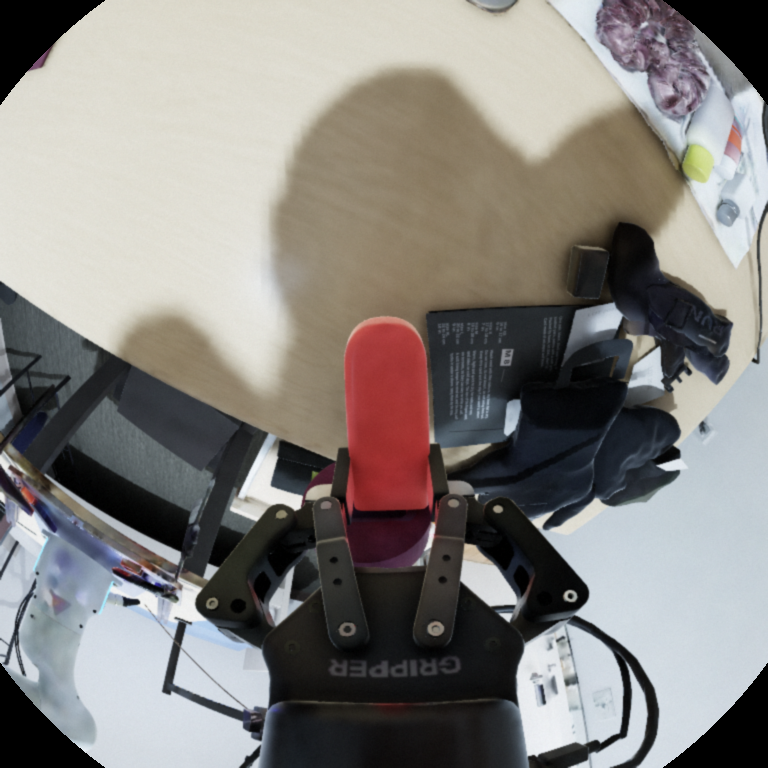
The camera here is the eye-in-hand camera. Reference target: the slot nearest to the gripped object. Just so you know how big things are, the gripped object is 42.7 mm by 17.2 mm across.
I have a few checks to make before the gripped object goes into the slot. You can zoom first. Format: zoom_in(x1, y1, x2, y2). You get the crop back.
zoom_in(220, 240, 550, 570)
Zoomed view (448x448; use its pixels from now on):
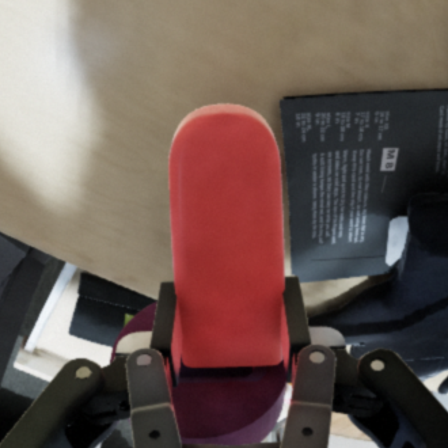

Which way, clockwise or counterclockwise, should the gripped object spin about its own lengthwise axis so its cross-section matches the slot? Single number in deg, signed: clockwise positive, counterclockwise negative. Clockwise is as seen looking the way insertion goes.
0

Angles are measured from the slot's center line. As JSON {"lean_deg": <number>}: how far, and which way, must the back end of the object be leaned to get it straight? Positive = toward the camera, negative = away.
{"lean_deg": 7}
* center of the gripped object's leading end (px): (232, 352)
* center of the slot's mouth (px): (198, 356)
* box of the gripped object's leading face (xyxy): [182, 336, 282, 368]
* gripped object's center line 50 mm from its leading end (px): (229, 260)
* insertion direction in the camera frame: [0.03, 0.82, 0.57]
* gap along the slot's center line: 1.7 mm
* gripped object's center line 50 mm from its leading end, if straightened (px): (230, 271)
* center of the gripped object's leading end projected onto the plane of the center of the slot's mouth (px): (232, 354)
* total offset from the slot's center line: 14.5 mm
